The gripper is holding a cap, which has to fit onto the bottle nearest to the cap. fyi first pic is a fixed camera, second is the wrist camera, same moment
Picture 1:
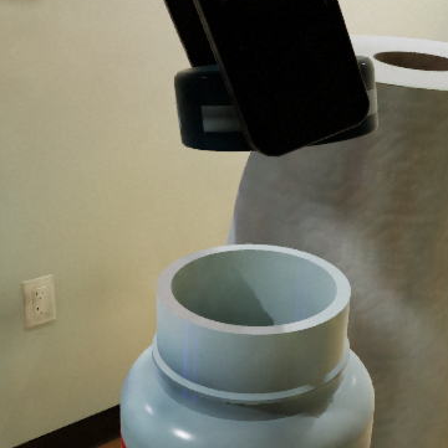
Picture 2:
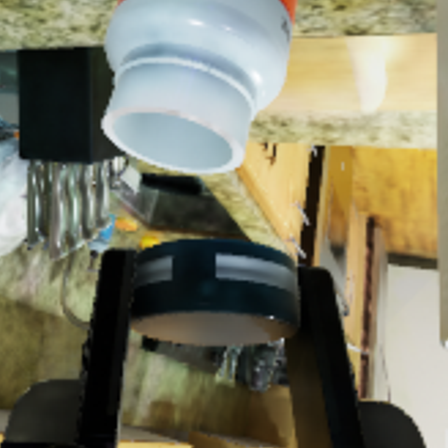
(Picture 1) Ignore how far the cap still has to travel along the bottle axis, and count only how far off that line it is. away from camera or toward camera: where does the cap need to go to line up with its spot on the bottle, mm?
toward camera, 18.0 mm
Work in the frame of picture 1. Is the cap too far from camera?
Yes
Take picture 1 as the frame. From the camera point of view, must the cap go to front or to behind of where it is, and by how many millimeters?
To front, 18.0 mm
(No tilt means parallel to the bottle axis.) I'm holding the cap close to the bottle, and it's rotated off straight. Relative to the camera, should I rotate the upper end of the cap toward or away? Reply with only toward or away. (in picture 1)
toward
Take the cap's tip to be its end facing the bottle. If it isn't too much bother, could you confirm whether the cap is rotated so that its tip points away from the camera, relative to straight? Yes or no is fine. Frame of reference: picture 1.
No
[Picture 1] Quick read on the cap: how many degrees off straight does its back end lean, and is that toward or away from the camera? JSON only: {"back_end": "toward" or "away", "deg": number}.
{"back_end": "away", "deg": 8.4}
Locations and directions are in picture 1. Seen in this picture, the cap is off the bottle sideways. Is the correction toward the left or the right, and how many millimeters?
Toward the left, 3.5 mm
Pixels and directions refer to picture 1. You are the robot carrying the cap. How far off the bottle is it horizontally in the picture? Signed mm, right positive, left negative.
+3.5 mm
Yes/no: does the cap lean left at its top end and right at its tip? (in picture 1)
yes
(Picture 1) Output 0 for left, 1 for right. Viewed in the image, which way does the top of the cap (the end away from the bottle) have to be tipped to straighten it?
1
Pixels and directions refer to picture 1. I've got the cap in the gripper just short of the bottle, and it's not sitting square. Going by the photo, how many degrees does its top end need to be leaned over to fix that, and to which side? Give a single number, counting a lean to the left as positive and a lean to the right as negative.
-8.4°
